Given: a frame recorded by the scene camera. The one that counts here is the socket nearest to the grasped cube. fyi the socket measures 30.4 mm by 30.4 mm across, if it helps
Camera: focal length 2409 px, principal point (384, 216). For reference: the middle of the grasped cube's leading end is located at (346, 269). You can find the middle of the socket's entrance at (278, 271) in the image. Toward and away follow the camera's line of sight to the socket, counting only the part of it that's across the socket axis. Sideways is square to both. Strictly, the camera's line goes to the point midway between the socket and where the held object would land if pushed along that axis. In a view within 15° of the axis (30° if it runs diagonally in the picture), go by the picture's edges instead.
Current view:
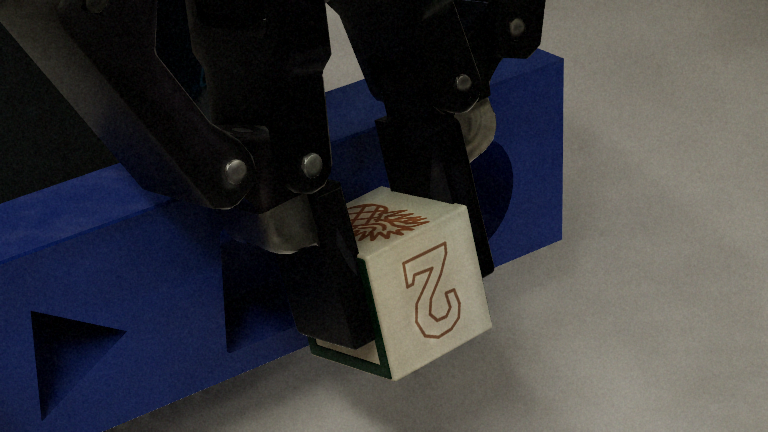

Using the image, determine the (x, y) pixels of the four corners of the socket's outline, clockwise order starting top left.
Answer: (219, 230), (329, 190), (333, 310), (227, 354)
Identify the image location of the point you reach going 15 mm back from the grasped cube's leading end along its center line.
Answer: (388, 281)
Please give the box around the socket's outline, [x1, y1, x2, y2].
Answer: [219, 190, 333, 354]
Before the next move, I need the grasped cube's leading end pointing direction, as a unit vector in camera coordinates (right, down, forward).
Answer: [-0.63, -0.15, 0.76]
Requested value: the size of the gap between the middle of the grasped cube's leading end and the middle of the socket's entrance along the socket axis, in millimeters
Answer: 8.5
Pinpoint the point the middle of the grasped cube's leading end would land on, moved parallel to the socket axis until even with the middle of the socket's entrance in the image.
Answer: (322, 257)
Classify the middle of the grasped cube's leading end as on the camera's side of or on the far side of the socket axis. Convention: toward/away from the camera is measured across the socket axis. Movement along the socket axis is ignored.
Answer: Far side
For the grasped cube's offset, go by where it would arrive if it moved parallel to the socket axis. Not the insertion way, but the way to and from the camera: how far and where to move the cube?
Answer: 10.0 mm closer to the camera
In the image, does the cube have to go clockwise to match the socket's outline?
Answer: Yes.
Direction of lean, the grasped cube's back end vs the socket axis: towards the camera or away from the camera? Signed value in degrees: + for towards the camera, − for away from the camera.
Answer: 7
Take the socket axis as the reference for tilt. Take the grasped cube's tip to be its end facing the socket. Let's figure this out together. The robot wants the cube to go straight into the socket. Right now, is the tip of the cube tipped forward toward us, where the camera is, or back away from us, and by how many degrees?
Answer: Back away from us, 7 degrees.
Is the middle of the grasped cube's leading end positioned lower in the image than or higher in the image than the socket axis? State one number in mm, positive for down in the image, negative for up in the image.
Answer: -7.5
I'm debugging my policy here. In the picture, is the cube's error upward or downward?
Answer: Upward
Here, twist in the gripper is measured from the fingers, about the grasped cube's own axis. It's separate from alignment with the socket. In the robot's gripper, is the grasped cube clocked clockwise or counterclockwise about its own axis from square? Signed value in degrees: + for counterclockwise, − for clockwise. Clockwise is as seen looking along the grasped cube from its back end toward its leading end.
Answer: -1
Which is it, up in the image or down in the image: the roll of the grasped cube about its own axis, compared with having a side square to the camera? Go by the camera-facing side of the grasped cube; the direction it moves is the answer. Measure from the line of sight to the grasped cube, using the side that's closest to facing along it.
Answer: Down
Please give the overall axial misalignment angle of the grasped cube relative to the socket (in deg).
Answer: 10
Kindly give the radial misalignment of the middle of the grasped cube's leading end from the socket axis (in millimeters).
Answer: 12.5
